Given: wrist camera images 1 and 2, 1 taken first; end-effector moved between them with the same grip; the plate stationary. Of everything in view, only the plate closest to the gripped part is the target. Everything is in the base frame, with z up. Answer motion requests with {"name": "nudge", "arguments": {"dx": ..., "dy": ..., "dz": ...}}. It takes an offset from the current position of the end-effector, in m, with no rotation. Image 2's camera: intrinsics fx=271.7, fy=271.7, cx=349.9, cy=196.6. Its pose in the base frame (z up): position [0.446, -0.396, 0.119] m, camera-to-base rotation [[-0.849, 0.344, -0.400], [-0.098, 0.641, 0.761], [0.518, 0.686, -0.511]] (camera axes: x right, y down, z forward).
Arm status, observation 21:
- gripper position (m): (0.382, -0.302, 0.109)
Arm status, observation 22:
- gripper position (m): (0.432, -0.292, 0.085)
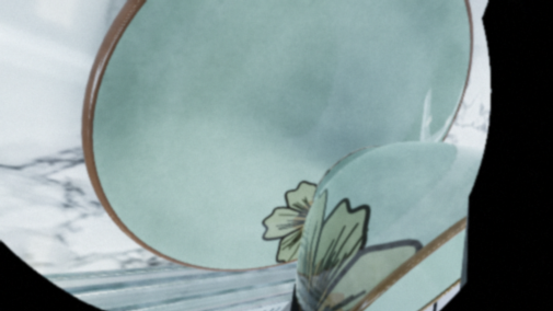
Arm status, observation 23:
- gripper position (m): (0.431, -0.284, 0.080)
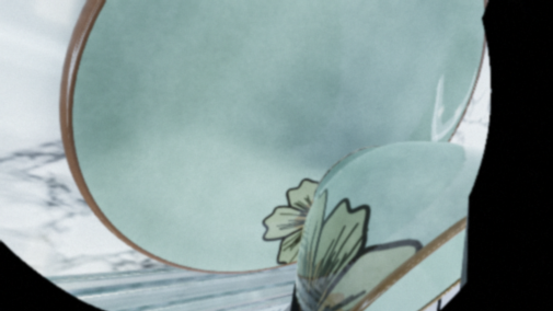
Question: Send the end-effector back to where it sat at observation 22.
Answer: {"name": "nudge", "arguments": {"dx": 0.001, "dy": -0.008, "dz": 0.005}}

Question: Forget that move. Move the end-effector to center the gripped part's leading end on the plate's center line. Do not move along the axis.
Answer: {"name": "nudge", "arguments": {"dx": 0.004, "dy": -0.011, "dz": 0.000}}
